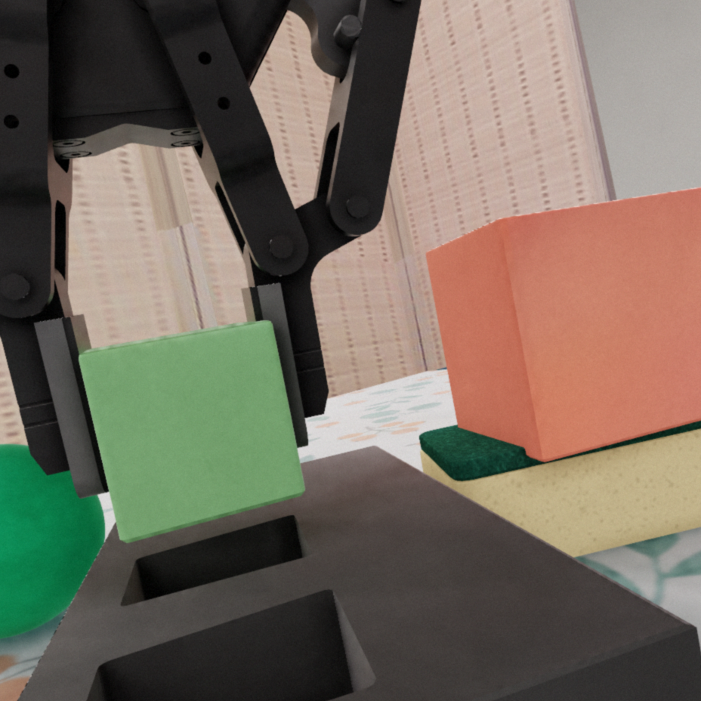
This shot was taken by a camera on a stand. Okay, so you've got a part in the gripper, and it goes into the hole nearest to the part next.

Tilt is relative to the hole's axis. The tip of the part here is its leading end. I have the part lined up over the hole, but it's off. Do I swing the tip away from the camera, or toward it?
Toward the camera.
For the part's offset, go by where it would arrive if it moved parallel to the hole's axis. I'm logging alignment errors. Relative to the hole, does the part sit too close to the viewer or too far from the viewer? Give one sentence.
It sits too far from the viewer.
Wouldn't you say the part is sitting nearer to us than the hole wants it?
No
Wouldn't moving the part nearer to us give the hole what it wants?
Yes
